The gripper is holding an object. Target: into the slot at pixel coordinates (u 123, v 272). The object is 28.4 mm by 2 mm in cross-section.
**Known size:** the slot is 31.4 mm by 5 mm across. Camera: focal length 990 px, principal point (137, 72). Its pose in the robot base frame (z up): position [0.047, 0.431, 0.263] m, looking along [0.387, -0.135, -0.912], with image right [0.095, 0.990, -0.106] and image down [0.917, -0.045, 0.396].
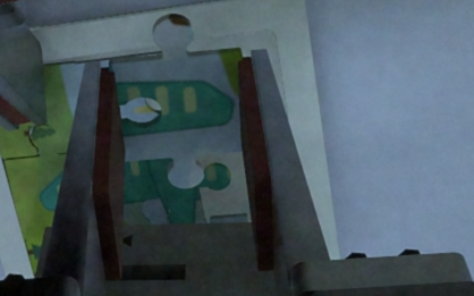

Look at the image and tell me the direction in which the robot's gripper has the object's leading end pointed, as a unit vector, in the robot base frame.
[0.96, -0.02, -0.27]
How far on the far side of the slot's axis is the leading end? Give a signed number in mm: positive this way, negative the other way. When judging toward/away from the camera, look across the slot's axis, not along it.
+0.6
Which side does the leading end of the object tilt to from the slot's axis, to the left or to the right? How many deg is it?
Left, 1.3°
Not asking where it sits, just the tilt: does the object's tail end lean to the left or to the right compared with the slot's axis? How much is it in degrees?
Right, 1.3°
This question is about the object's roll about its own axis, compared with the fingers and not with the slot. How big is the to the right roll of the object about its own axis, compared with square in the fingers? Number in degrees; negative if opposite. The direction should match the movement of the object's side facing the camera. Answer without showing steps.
+1.4
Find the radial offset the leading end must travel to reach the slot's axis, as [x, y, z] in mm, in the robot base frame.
[1.0, -18.2, 3.8]
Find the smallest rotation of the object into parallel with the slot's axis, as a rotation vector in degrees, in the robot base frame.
[0, 0, 1]
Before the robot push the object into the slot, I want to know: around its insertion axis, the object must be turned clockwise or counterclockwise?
Clockwise
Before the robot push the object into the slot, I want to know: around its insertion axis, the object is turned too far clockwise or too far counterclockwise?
Too far counterclockwise
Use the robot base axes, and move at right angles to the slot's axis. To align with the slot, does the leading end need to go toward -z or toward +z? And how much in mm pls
+z, 3.8 mm
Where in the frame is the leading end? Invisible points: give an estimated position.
(186, 185)
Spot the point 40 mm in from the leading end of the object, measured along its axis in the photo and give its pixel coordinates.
(174, 51)
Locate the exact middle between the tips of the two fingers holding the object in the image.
(179, 104)
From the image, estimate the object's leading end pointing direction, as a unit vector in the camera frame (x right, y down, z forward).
[0.10, 0.78, 0.62]
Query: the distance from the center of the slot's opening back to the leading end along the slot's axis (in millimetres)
26.1 mm
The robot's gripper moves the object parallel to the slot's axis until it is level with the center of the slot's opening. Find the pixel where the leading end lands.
(195, 259)
